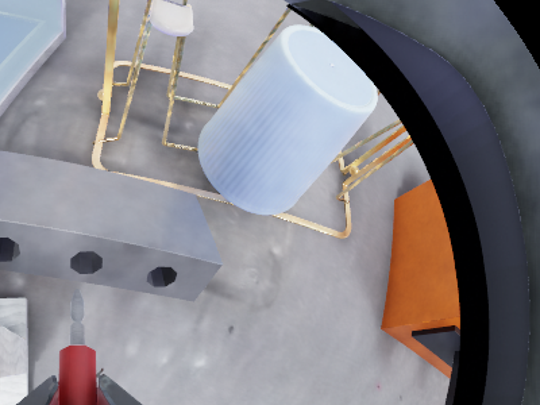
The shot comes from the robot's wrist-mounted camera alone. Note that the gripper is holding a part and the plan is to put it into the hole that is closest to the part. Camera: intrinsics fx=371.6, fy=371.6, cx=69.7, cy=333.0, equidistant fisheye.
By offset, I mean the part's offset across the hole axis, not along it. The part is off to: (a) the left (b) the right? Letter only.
a

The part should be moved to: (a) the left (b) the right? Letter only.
b

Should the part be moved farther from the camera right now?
Yes

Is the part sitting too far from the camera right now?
No
